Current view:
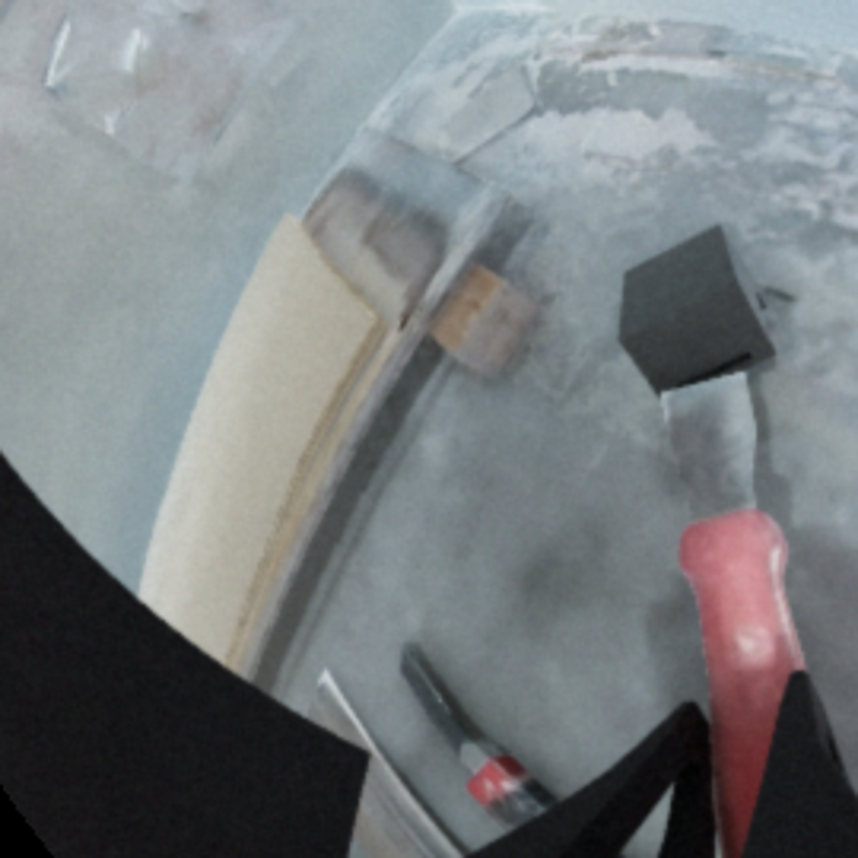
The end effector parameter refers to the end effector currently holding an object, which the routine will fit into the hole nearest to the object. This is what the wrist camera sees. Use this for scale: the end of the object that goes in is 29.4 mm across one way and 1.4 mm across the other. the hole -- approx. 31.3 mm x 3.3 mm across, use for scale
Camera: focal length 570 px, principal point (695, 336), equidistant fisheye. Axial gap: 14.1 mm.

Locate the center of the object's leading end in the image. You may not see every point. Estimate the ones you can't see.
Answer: (702, 382)

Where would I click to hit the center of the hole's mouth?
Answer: (712, 372)

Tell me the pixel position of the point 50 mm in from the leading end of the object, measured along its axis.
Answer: (725, 506)

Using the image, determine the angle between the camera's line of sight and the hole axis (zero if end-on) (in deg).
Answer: 35°

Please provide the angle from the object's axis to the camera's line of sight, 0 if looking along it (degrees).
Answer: 46°

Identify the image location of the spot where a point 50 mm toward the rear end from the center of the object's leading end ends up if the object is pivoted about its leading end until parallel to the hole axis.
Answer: (716, 489)

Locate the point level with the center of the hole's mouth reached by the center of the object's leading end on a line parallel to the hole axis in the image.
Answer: (699, 359)

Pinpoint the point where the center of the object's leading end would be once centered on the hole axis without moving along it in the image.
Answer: (716, 395)

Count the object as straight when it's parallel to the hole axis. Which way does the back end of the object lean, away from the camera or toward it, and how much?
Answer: Away from the camera, 10 degrees.

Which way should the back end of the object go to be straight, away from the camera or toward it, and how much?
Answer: Toward the camera, 10 degrees.

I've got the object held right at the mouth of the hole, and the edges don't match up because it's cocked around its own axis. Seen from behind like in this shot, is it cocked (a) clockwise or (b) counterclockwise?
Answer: a

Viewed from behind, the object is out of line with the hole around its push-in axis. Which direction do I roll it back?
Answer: Counterclockwise

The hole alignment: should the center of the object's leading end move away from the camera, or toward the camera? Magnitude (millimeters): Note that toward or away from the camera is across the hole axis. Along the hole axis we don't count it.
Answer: away, 6 mm

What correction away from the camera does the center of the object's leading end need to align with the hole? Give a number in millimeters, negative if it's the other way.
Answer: 6

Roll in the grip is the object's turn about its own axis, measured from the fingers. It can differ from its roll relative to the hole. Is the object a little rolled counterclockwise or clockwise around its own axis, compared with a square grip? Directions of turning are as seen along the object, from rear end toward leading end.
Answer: clockwise
